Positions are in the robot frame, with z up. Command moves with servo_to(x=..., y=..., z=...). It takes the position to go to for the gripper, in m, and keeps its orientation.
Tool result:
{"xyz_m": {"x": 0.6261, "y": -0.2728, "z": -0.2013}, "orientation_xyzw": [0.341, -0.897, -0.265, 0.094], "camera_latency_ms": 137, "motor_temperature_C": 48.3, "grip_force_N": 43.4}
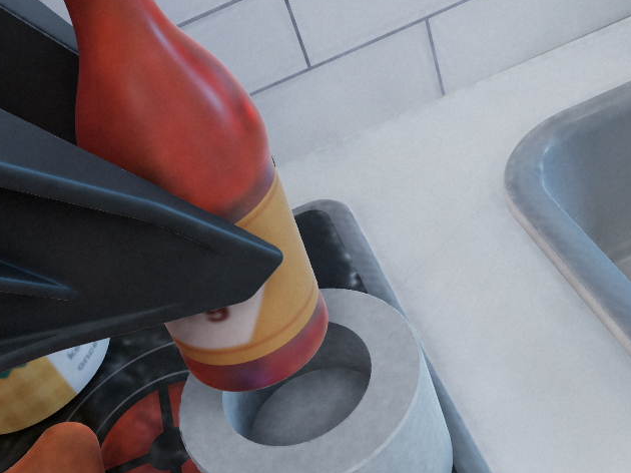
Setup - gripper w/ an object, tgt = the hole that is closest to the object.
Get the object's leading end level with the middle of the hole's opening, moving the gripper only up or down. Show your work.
Now at {"x": 0.6261, "y": -0.2728, "z": -0.2013}
Move by {"x": 0.0000, "y": 0.0000, "z": -0.0137}
x: 0.6261 + 0.0000 = 0.6261
y: -0.2728 + 0.0000 = -0.2728
z: -0.2013 - 0.0137 = -0.2150
Answer: servo_to(x=0.6261, y=-0.2728, z=-0.2150)
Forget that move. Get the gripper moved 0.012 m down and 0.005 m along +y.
servo_to(x=0.6261, y=-0.2678, z=-0.2133)
